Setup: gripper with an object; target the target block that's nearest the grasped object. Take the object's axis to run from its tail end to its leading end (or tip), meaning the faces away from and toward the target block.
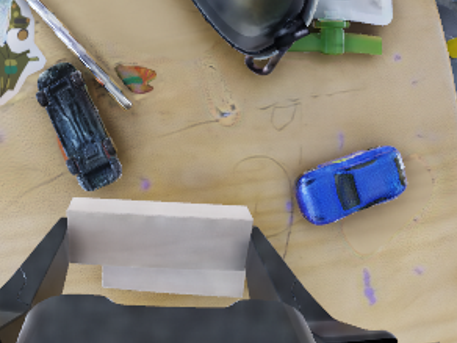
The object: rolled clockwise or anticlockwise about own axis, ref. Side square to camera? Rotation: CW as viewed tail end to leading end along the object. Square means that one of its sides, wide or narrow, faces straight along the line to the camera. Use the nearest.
clockwise

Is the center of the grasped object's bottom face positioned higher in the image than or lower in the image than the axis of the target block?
higher

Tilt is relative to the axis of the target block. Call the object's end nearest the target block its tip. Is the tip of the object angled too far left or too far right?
Too far left

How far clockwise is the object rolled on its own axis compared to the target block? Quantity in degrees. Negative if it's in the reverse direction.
0

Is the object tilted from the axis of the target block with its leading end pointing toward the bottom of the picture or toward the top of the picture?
up

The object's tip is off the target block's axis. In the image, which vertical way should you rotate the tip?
Down

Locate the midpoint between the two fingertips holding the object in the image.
(155, 229)

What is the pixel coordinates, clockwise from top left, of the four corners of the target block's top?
(102, 242), (248, 253), (243, 298), (101, 288)

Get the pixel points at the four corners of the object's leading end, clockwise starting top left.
(73, 196), (246, 205), (238, 255), (74, 247)

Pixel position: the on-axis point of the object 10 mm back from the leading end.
(159, 238)

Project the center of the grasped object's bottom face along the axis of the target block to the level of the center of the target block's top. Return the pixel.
(161, 216)
